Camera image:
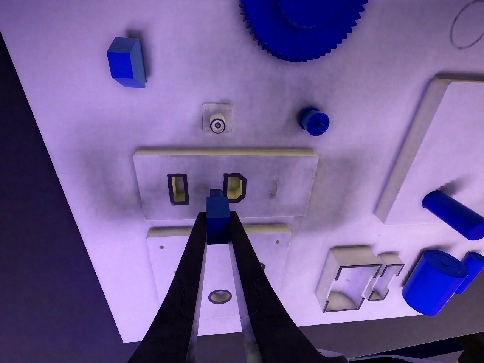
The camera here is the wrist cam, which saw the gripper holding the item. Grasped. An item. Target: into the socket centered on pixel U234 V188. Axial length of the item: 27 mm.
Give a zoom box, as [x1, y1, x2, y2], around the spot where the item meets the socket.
[150, 160, 250, 260]
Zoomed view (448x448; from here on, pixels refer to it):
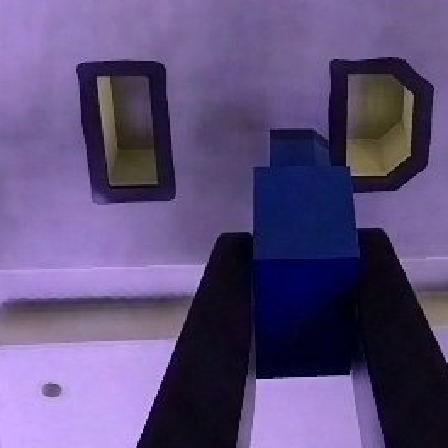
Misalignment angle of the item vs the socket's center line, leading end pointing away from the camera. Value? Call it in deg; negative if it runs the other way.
-6.3
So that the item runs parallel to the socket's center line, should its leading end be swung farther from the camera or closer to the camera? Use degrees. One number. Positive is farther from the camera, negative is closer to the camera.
6.3
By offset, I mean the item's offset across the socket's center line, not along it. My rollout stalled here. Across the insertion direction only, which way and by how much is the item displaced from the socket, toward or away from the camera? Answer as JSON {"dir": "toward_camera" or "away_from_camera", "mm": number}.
{"dir": "toward_camera", "mm": 0.9}
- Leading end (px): [297, 175]
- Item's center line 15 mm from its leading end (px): [301, 251]
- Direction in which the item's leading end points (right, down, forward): [-0.12, -0.59, 0.80]
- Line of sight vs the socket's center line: 32.0°
